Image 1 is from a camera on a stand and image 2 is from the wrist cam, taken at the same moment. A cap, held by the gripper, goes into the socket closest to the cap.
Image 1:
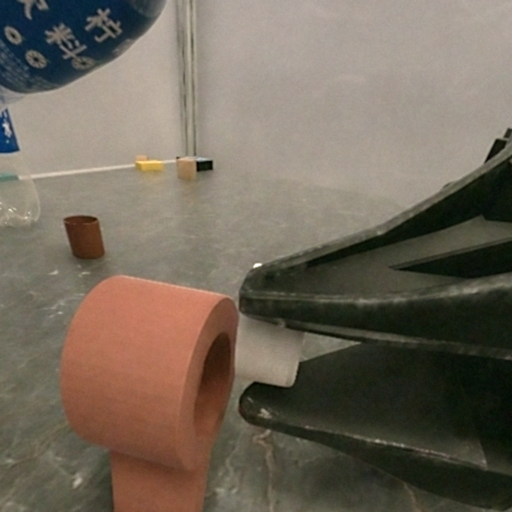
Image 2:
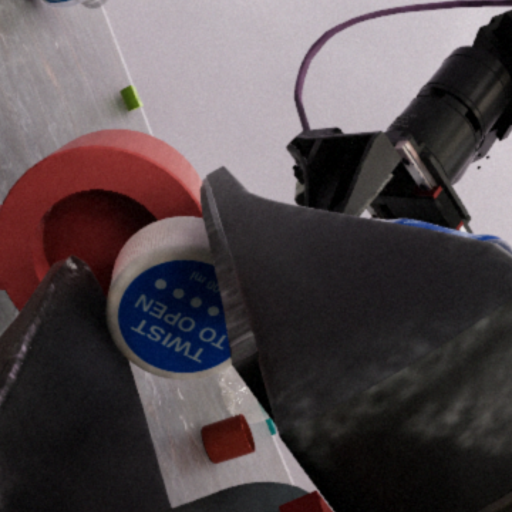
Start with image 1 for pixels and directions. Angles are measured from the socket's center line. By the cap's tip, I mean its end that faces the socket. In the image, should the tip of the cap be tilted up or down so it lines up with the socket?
up

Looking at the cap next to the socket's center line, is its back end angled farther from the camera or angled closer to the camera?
Farther

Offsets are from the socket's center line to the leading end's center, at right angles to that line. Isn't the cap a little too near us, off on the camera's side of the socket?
Yes
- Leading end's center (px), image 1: (247, 323)
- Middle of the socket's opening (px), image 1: (214, 386)
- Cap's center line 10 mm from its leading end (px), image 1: (283, 330)
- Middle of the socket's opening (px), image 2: (100, 258)
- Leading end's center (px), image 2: (184, 283)
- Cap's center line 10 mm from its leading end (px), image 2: (184, 305)
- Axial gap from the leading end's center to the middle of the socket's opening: 6.0 mm
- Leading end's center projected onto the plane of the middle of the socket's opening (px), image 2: (185, 273)
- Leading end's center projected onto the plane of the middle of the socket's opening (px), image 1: (227, 319)

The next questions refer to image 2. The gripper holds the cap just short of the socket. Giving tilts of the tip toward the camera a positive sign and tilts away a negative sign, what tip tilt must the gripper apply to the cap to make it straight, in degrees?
-3°
